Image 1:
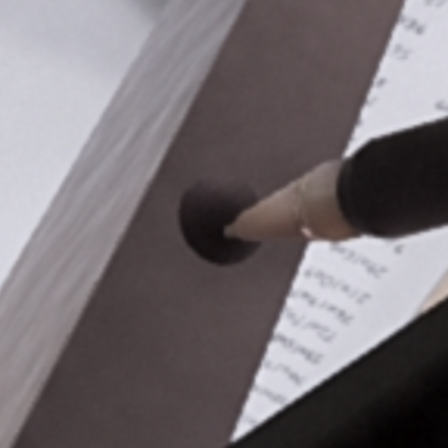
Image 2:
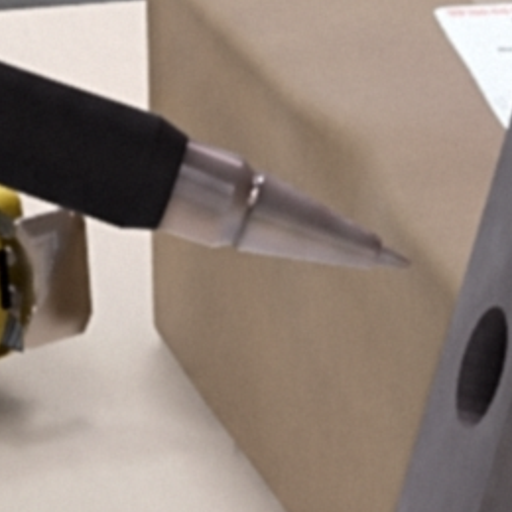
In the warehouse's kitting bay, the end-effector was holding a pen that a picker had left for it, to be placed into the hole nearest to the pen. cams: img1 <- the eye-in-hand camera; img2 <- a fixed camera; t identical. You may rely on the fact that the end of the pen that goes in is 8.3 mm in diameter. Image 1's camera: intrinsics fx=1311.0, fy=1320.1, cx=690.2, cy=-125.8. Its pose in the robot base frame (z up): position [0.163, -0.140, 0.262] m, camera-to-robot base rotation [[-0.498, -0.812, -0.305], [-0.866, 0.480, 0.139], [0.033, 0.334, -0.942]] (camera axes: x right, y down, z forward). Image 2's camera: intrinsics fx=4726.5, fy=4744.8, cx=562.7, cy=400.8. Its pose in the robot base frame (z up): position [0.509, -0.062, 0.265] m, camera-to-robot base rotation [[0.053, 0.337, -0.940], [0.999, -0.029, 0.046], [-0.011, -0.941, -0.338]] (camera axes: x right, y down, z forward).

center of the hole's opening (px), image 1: x=223, y=218
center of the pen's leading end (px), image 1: x=226, y=232
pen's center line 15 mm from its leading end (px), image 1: x=320, y=206
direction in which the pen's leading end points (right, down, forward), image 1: [-0.83, 0.31, 0.47]
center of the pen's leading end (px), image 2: x=409, y=265
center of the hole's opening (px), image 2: x=481, y=367
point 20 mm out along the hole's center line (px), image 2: x=274, y=313
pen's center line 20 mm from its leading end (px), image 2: x=195, y=190
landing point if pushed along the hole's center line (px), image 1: x=181, y=262
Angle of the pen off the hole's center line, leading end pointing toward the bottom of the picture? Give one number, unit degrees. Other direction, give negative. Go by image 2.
+4
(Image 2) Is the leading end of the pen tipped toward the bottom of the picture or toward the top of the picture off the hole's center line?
down
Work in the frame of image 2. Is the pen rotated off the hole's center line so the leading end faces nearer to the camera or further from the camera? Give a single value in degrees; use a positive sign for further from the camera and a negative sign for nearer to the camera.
-12
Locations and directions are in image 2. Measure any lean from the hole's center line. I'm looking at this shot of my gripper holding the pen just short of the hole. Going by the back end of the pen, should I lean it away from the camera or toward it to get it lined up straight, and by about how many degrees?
Toward the camera, 12°
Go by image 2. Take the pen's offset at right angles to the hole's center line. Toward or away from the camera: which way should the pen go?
Away from the camera
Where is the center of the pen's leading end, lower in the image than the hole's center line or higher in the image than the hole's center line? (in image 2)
higher
